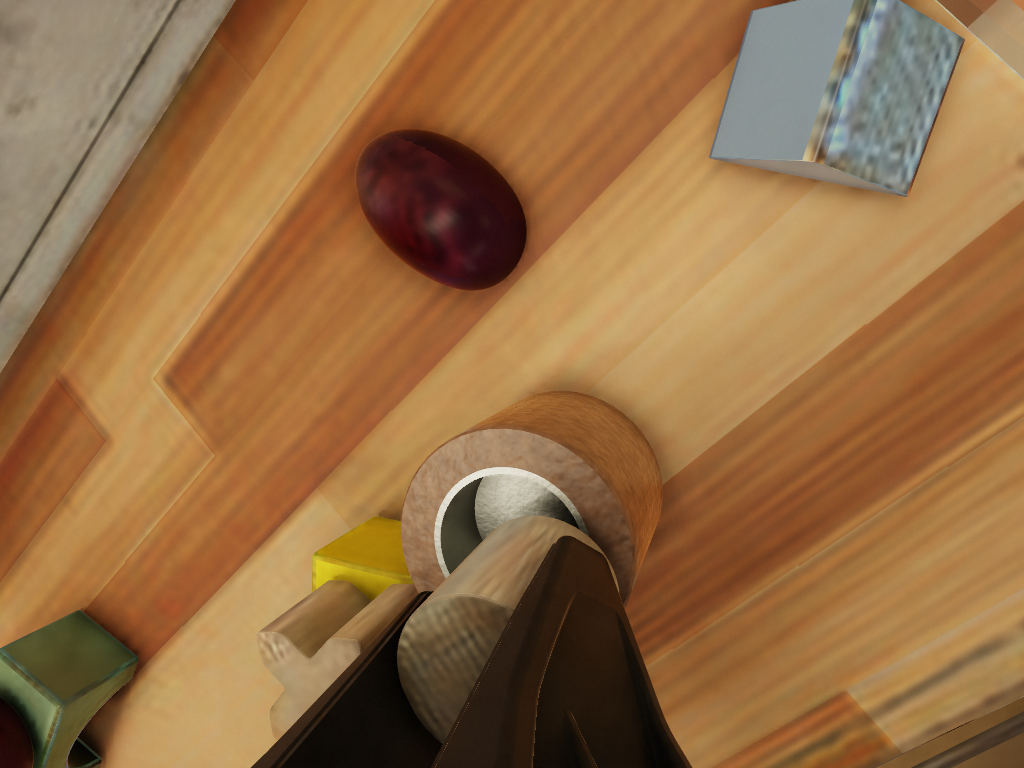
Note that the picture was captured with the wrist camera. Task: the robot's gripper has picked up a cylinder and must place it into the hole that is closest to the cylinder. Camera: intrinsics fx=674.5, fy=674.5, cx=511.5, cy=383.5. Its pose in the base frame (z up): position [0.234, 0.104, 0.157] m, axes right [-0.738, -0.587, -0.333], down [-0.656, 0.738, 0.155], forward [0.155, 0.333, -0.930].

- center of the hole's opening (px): x=509, y=548
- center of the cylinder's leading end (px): x=545, y=586
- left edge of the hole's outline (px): x=440, y=538
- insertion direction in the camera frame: [0.33, -0.15, 0.93]
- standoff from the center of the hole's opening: 3.2 mm
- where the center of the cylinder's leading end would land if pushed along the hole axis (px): x=550, y=578
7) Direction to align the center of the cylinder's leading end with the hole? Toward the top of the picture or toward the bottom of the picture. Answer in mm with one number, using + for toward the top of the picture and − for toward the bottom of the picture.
5.0
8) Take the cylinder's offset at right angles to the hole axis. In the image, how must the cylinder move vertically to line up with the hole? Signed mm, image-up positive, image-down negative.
+5.0 mm
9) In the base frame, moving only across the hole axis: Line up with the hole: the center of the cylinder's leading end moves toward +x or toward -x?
+x
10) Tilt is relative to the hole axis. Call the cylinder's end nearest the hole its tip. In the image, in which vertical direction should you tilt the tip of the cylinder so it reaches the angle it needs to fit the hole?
Down
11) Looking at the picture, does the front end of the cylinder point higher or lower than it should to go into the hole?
higher
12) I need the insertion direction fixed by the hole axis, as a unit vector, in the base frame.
[0.00, 0.00, -1.00]
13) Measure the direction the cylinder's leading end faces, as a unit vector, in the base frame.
[0.01, -0.06, -1.00]
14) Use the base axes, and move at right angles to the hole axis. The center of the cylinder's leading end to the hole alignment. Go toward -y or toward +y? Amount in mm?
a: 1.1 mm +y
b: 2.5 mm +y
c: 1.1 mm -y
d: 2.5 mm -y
a
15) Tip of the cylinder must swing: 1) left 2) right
1
